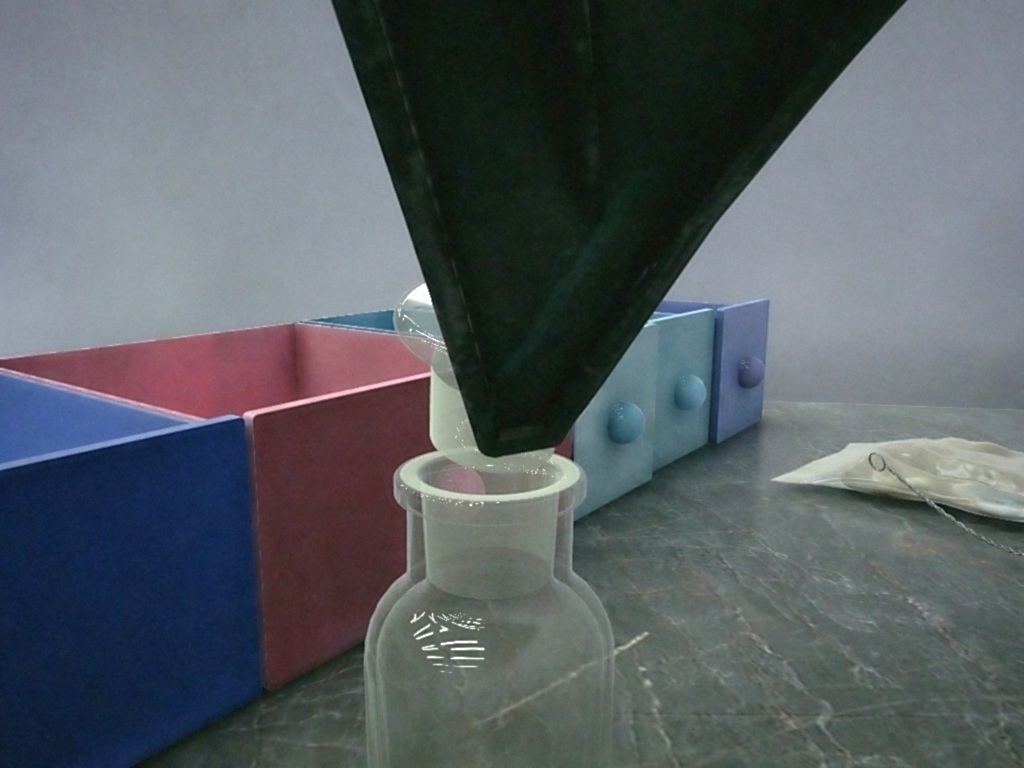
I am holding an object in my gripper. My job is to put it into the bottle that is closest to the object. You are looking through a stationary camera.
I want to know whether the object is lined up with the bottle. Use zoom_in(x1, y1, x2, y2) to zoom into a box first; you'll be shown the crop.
zoom_in(370, 310, 640, 580)
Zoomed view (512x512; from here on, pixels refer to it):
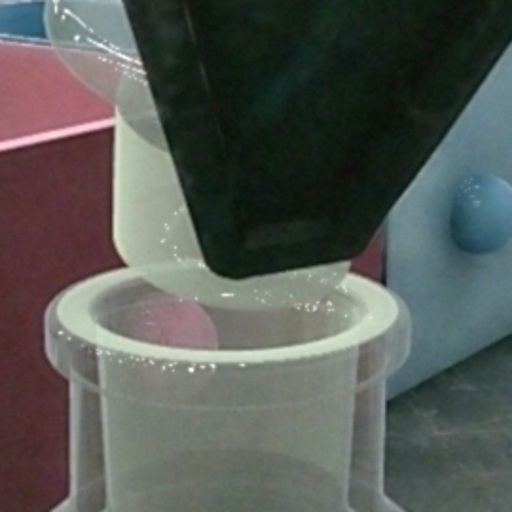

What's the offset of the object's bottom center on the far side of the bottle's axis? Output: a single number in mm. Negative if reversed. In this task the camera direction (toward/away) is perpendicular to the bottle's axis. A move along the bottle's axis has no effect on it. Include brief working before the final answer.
Bottom at (232, 241), bottle at (228, 305)
Gap along the axis ≈ 5.6 mm
Pushed straight in, it lands at (232, 299)
Its miss has a component of 6.3 px to the far side
Scale that way ≈ 3.22 px/mm
Offset = 6.3 / 3.22 = 2.0 mm
Final answer: +2.0

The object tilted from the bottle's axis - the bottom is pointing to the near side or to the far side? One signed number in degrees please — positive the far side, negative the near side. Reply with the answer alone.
+17

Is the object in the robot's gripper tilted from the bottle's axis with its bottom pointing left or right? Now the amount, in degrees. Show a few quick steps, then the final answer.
Bottom at (232, 241)
10 mm back along its center line: (246, 148)
If it were straight, that would be at (232, 136)
The difference has a component of 13.6 px right
At about 10.95 px/mm, that's 13.6 / 10.95 = 1.2 mm
Its top leans asin(1.2 / 10) = 7° that way, so its bottom points left
Final answer: left, 7 degrees
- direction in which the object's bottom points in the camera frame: [-0.14, 0.87, 0.47]
